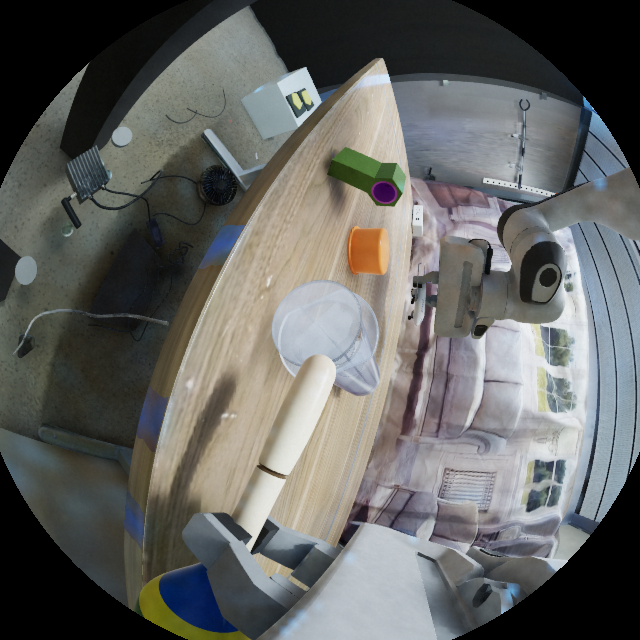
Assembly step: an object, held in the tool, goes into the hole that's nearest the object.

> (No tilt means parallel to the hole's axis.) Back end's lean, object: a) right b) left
b
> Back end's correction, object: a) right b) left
a
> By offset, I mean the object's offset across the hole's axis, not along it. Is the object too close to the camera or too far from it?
Too close
